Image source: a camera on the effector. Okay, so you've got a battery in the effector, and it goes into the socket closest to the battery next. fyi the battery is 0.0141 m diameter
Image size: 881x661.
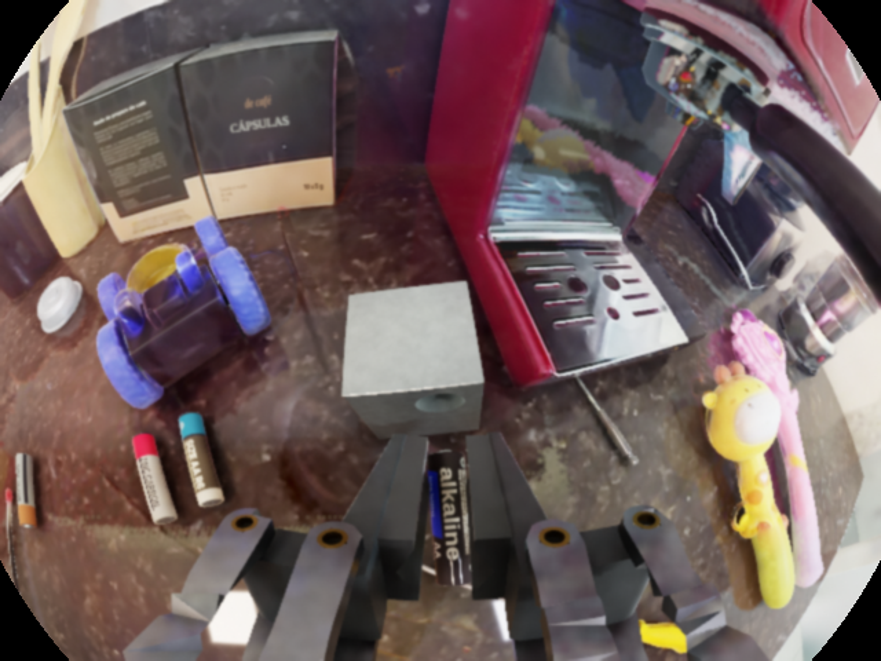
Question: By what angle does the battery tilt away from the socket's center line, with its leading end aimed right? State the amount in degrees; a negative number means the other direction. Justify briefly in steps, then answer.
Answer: Leading end at (445, 450)
50 mm back along its center line: (456, 581)
If it were straight, that would be at (458, 583)
The difference has a component of 1.9 px left
At about 2.89 px/mm, that's 1.9 / 2.89 = 0.7 mm
Its rear end leans asin(0.7 / 50) = 1° that way, so its leading end points right
Answer: 1
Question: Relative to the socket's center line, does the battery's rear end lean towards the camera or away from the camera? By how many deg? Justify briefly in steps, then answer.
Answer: If it were straight, the battery would be seen about 76° from end-on
It's seen about 81° from end-on
Its rear end leans 81 - 76 = 5° away from the camera, so its leading end points towards the camera
Answer: 5° away
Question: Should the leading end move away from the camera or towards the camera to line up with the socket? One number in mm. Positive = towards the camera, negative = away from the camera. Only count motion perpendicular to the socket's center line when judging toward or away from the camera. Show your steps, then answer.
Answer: Leading end at (445, 450), socket at (439, 403)
Gap along the axis ≈ 19.6 mm
Pushed straight in, it lands at (440, 403)
Its miss has a component of 0.4 px towards the camera
Scale that way ≈ 0.92 px/mm
Offset = 0.4 / 0.92 = 0.4 mm
Answer: -0.4
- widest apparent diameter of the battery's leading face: 36 px
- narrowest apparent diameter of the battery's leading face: 6 px
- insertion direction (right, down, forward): [-0.09, -0.83, 0.56]
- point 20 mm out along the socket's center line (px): (444, 452)
